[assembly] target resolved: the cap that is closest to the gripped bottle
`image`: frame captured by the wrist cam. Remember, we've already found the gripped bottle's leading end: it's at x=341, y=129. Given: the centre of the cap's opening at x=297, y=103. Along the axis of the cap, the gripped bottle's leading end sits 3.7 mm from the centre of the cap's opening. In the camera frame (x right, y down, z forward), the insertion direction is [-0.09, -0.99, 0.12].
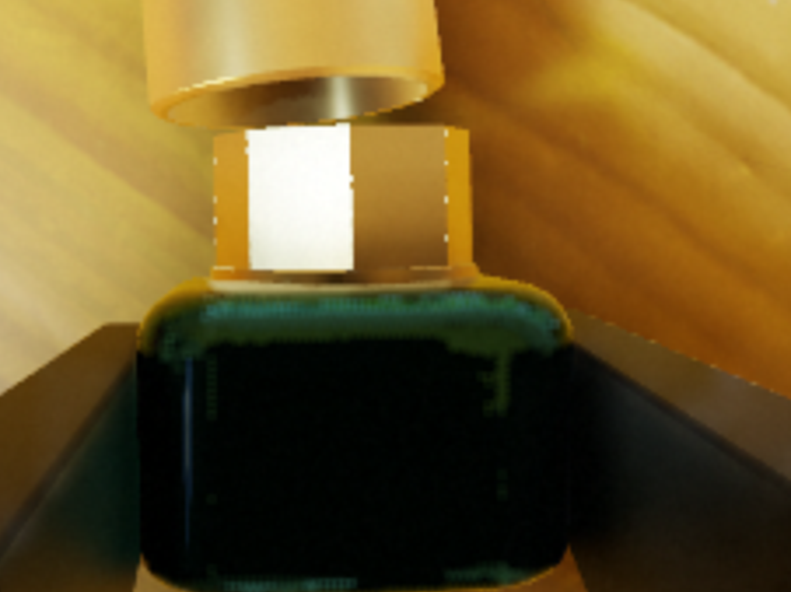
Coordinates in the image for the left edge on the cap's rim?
x=168, y=117

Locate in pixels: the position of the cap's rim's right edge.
x=427, y=90

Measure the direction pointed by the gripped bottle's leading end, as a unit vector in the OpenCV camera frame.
[-0.01, -1.00, 0.06]

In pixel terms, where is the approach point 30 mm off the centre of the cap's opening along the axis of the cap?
x=325, y=395

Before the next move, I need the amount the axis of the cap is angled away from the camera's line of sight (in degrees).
80

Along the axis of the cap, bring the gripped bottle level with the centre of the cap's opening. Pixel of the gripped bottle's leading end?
x=338, y=93

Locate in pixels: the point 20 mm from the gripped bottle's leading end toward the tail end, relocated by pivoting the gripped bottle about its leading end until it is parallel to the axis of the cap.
x=361, y=330

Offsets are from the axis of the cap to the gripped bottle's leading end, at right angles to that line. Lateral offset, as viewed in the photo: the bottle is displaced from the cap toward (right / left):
Right

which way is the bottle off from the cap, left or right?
right

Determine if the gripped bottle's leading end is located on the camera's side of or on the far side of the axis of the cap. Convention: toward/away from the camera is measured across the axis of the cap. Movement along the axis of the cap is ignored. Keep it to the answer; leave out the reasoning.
Camera's side

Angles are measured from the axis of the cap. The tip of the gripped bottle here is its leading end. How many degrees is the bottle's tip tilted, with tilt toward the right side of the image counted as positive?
5°

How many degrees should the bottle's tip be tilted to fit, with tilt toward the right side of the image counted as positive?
-5°

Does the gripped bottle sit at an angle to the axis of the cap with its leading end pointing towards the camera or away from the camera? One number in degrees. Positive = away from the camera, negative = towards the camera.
-3

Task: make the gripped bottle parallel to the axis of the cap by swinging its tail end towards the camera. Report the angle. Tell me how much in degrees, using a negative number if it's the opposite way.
3
